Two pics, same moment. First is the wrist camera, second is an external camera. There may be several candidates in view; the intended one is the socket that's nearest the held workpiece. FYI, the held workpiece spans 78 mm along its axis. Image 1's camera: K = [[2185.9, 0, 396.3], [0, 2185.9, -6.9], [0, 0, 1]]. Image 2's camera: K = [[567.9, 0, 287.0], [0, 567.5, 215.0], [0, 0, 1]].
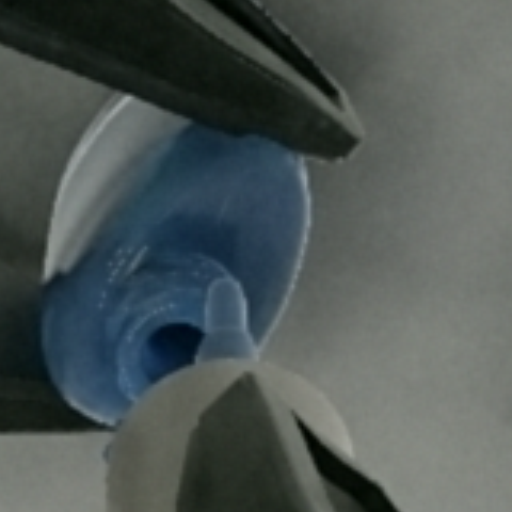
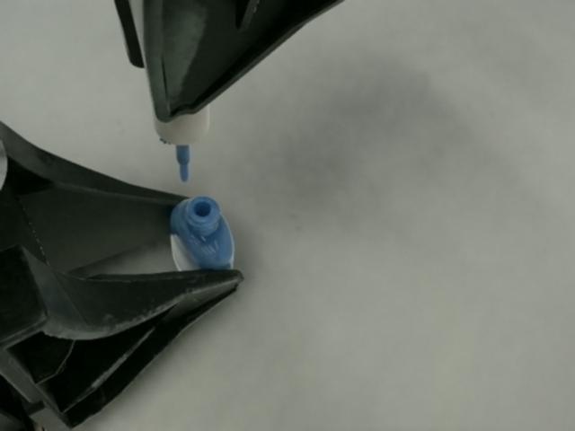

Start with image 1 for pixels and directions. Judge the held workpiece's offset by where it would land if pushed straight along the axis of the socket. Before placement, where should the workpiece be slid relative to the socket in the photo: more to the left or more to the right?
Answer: It should be slid more to the left.
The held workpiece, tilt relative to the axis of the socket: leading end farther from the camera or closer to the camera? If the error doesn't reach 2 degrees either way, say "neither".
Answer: neither
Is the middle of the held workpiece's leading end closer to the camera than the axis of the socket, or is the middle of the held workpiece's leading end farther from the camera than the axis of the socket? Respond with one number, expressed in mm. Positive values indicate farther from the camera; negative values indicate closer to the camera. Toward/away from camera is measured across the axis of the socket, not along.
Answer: -9.0
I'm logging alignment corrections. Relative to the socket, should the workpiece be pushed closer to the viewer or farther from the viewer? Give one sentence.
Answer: It should be pushed farther from the viewer.
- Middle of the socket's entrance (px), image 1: (178, 357)
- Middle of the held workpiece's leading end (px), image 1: (224, 286)
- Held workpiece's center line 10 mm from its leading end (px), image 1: (226, 333)
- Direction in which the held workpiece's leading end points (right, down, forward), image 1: [-0.09, -0.23, 0.97]
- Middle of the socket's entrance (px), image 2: (202, 208)
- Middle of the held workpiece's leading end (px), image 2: (184, 180)
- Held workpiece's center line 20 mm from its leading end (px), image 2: (182, 149)
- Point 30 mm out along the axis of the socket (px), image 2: (203, 163)
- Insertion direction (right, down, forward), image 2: [-0.14, 0.47, 0.87]
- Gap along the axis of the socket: 6.9 mm
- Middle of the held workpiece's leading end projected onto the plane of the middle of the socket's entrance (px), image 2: (185, 190)
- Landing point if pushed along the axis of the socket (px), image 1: (223, 257)
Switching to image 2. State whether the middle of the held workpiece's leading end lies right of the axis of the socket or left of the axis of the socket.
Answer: Left
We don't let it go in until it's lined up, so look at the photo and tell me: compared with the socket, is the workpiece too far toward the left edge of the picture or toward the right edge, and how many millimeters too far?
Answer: Toward the left edge, 6.2 mm
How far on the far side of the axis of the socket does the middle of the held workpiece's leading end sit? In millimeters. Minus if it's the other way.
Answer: 7.7
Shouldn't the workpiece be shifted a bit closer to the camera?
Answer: Yes
